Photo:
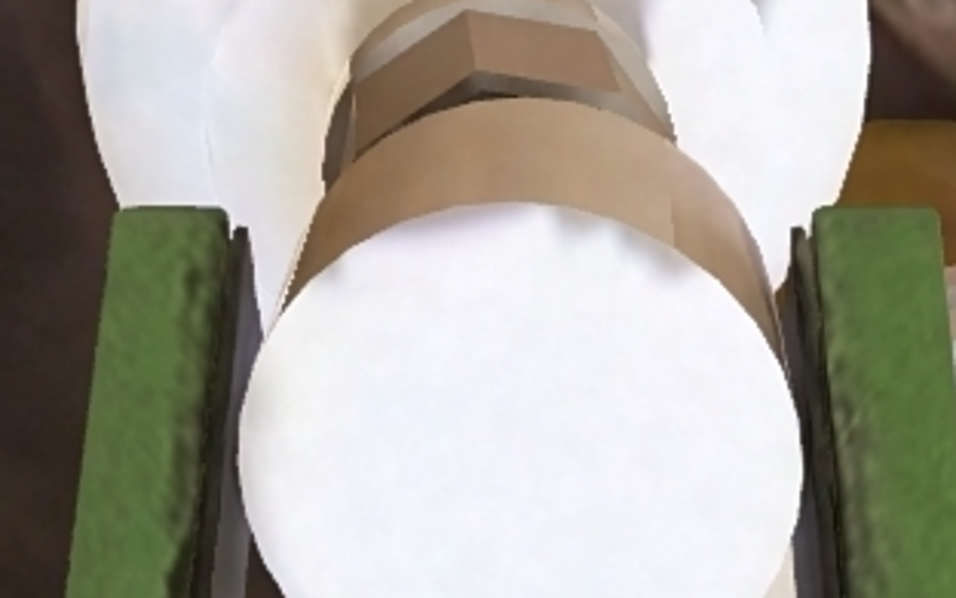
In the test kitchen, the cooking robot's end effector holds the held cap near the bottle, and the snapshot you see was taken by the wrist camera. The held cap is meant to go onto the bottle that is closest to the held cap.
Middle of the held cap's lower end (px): [527, 332]
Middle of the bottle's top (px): [515, 249]
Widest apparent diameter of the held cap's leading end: 493 px
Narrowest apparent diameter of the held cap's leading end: 453 px
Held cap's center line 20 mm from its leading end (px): [516, 480]
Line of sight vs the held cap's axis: 25°
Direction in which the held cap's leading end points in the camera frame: [0.08, -0.22, 0.97]
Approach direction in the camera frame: [-0.03, -0.19, 0.98]
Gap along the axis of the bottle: 13 mm
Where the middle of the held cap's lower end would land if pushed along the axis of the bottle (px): [513, 257]
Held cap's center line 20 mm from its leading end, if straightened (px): [554, 472]
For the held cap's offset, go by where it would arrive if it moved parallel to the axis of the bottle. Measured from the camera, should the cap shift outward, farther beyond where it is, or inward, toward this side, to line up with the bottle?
Inward
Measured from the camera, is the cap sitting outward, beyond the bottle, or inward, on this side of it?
Outward
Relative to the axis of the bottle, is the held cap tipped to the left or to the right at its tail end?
Left
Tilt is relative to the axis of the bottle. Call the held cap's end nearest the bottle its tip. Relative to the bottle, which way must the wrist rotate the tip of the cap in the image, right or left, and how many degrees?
Left, 6 degrees
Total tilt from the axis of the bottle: 6°
